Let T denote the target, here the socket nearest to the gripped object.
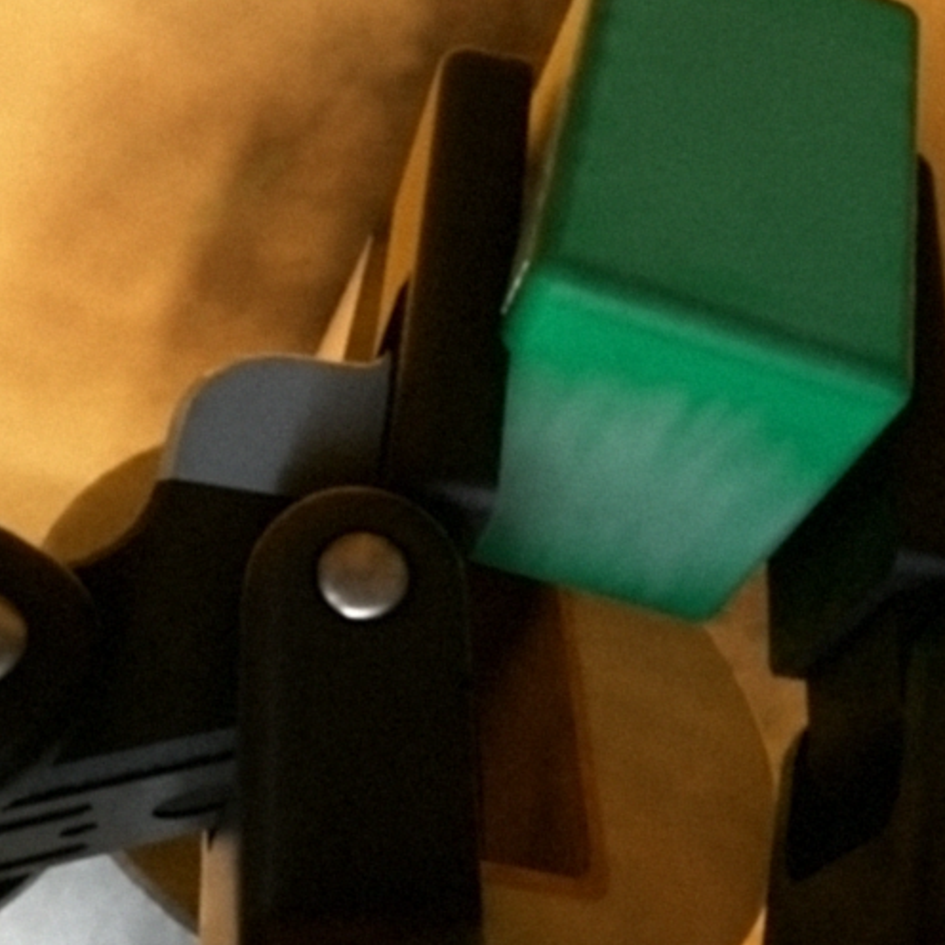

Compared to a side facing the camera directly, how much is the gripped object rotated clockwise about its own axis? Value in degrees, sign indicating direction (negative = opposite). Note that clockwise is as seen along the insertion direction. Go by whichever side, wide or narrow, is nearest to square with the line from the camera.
-16.3

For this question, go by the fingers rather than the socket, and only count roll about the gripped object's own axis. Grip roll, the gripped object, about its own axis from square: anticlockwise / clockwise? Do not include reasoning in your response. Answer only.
clockwise

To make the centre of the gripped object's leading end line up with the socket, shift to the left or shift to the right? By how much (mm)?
0.2 mm left

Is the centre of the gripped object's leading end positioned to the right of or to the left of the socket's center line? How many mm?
0.2 mm right

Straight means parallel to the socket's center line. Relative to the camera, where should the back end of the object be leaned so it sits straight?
Away from the camera

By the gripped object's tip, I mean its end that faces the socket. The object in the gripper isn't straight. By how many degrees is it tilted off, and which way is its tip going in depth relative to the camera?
23.8°, tip away from the camera

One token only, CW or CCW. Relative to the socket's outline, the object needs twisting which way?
CCW

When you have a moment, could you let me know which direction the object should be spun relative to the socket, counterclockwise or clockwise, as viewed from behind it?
Counterclockwise

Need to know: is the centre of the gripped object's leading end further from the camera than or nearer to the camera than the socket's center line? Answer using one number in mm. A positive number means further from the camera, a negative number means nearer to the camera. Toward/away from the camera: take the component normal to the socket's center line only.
0.3

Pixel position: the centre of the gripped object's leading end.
(595, 394)

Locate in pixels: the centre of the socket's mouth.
(437, 673)

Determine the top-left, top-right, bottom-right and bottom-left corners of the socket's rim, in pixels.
(302, 496), (555, 566), (595, 882), (275, 820)

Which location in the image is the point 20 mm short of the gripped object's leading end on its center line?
(676, 257)

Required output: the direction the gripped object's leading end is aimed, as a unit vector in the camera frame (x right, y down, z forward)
[-0.36, 0.55, 0.75]

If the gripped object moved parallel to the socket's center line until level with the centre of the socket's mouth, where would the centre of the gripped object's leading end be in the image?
(439, 673)
